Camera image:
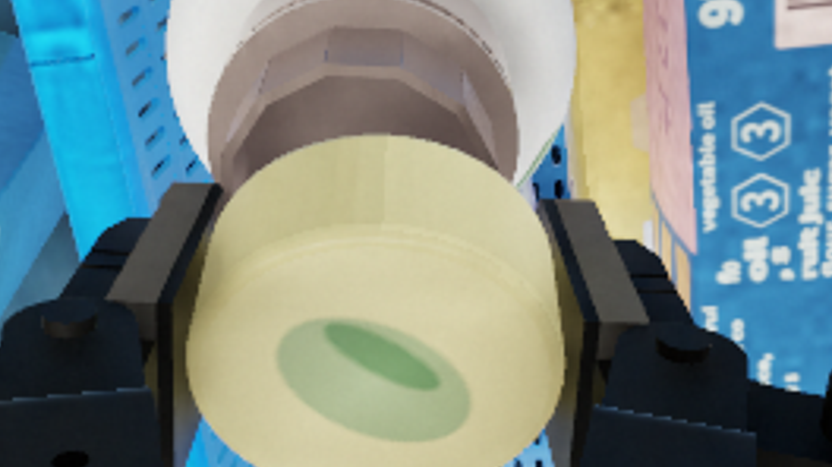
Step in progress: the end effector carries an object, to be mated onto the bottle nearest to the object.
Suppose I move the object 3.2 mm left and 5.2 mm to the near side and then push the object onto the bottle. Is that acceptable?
Not yet. Tilt the object's back end 11 degrees to the near side, pivoting on its leading end. Then make that move, and guide it straight on.
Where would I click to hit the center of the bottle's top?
(358, 195)
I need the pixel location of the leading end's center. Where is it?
(380, 270)
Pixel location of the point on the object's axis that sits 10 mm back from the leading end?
(377, 330)
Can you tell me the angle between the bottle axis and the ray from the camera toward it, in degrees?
26 degrees
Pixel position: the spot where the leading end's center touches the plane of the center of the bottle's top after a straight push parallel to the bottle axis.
(382, 235)
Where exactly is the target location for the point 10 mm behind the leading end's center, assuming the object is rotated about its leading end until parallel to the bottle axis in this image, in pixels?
(377, 315)
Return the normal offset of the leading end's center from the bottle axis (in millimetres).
6.1 mm
